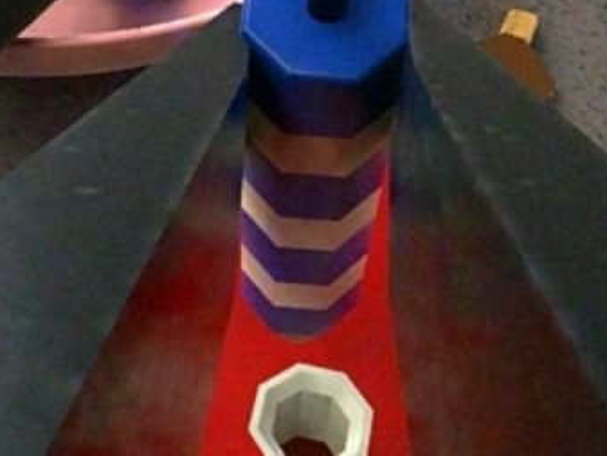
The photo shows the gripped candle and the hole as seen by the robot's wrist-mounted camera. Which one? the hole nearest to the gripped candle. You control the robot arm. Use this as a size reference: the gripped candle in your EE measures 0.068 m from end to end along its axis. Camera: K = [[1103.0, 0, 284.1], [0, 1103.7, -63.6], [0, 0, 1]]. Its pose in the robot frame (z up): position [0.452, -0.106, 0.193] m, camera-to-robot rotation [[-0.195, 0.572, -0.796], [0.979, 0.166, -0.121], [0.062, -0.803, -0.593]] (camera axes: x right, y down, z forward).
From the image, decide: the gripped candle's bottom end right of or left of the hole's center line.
Left
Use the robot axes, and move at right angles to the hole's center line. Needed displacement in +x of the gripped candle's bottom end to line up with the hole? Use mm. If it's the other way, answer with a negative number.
4
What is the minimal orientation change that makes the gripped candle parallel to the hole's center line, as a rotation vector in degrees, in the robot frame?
[1, -15, 0]
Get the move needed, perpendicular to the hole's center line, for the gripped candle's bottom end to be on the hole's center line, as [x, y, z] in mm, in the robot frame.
[3.6, 3.5, 0.0]
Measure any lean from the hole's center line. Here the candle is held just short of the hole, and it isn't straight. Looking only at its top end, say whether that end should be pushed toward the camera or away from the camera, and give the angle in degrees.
Away from the camera, 15°
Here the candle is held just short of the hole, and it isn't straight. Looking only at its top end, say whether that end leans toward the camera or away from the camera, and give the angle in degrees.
Toward the camera, 15°
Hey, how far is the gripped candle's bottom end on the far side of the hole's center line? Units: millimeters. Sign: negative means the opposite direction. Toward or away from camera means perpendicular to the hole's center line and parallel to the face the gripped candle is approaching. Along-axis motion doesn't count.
4
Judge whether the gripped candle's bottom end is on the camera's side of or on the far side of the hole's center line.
Far side
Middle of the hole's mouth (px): (311, 420)
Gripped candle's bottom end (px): (296, 317)
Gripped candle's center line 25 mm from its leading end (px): (305, 223)
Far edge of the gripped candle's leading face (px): (300, 289)
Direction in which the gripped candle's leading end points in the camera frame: [-0.03, 0.63, 0.78]
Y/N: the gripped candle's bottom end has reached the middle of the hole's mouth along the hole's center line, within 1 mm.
No
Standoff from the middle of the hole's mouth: 14 mm
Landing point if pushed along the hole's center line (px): (288, 386)
